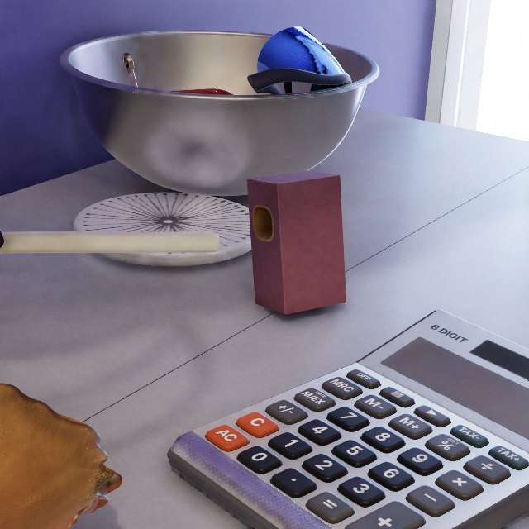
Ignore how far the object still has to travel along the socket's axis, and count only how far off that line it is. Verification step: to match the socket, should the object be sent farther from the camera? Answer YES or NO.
YES
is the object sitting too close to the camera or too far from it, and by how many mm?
too close to the camera, 4.1 mm
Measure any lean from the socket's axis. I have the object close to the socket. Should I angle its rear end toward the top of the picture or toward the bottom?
Bottom
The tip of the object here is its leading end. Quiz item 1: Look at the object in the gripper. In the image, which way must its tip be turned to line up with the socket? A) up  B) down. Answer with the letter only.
A
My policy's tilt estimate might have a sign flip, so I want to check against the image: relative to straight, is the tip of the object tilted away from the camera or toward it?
The tip is tilted away from the camera.
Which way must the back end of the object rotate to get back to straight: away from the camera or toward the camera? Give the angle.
Away from the camera, 2°
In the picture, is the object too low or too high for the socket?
It's too low in the picture.
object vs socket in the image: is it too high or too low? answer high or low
low
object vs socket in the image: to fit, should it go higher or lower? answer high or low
high
